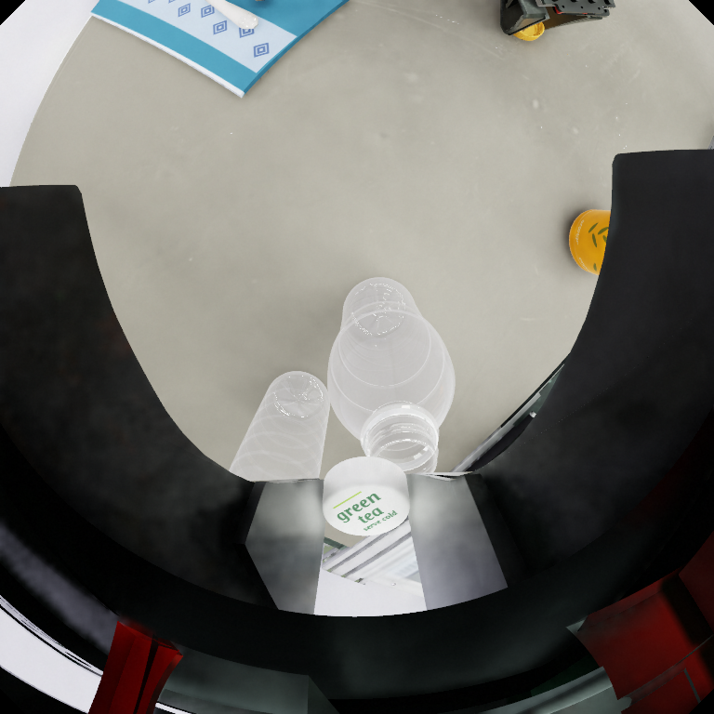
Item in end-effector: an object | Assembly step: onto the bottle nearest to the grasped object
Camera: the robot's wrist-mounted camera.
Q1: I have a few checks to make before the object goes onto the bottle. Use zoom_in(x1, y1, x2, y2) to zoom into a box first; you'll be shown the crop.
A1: zoom_in(250, 350, 490, 590)
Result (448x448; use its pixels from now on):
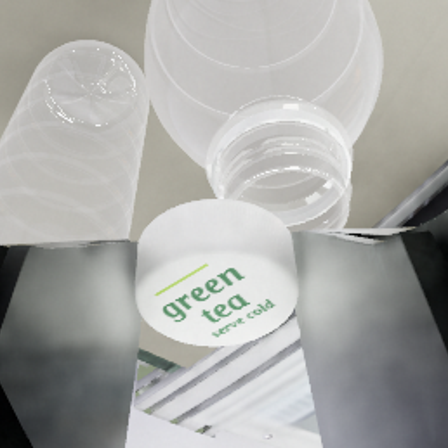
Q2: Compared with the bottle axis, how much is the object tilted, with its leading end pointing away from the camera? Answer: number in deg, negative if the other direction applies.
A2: -2
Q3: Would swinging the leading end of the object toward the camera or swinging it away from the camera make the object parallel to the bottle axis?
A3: Away
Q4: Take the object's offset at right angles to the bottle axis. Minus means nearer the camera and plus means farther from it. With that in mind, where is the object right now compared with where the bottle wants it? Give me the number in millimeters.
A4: +4.5 mm
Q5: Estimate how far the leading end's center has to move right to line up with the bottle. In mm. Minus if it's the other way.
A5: 14.6
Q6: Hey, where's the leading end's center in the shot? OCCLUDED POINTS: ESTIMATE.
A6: (215, 255)
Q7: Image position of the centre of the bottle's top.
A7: (287, 215)
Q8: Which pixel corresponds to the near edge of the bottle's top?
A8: (286, 165)
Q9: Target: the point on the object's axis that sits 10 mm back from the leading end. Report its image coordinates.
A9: (216, 293)
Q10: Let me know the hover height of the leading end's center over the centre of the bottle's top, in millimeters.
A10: 5.1 mm
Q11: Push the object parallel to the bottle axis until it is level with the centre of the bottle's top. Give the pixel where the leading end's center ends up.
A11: (215, 237)
